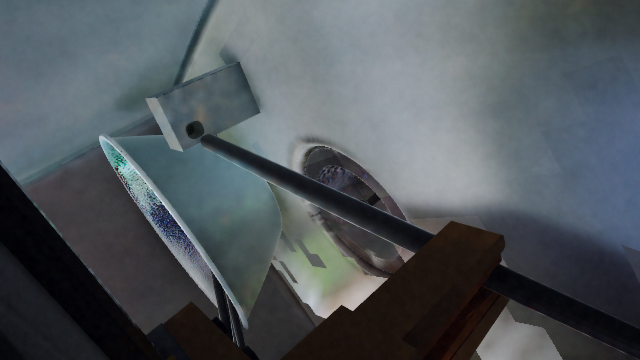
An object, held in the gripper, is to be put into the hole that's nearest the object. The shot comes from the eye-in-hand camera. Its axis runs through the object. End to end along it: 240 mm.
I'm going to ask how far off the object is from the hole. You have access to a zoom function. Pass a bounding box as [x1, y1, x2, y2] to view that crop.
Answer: [150, 70, 250, 170]
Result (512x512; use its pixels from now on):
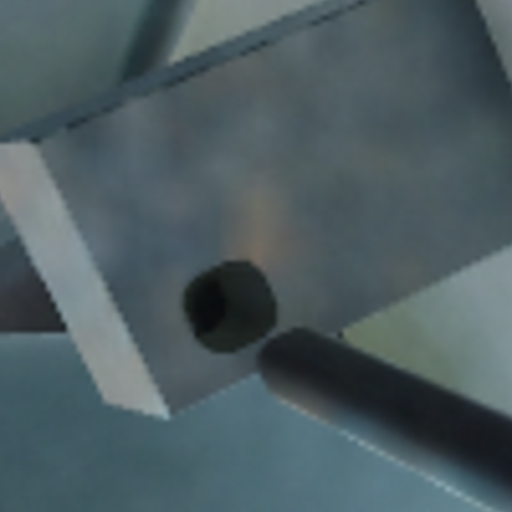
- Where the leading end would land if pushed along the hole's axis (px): x=210, y=348
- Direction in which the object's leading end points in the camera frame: [-0.56, -0.24, 0.79]
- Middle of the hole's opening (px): x=230, y=306
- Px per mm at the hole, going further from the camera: 8.1
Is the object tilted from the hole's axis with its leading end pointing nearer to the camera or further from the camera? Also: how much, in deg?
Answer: Nearer, 1°
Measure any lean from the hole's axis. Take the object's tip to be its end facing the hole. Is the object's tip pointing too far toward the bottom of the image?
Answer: No
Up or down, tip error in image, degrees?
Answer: Up 6°
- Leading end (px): x=291, y=361
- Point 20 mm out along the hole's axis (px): x=288, y=313
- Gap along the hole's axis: 27.9 mm
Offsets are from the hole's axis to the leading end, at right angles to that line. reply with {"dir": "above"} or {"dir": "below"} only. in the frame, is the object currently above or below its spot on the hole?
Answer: {"dir": "below"}
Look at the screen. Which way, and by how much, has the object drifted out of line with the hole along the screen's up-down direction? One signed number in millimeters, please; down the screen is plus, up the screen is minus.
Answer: +5.4 mm
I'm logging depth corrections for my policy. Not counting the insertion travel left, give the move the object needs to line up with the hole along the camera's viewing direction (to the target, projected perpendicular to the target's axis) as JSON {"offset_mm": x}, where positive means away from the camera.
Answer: {"offset_mm": 1.9}
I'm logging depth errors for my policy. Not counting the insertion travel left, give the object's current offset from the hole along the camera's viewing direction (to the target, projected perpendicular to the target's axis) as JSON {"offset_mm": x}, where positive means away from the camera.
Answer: {"offset_mm": -1.9}
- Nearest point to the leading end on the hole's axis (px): x=312, y=316
